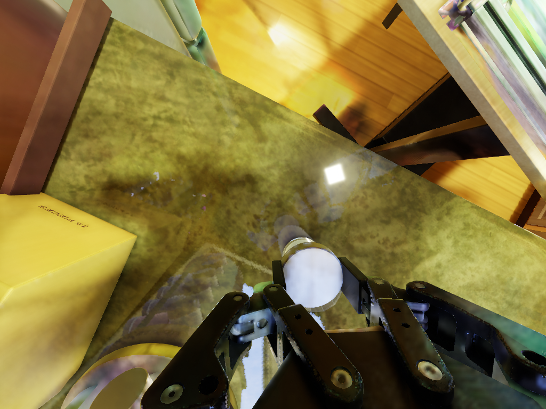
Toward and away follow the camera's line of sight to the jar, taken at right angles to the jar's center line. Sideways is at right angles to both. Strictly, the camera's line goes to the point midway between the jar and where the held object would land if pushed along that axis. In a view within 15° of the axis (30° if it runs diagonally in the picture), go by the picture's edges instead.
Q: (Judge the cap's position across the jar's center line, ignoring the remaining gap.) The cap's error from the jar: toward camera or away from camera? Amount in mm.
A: Toward camera, 17.0 mm.
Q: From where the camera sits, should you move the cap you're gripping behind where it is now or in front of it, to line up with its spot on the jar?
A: Behind
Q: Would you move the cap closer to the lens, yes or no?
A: No
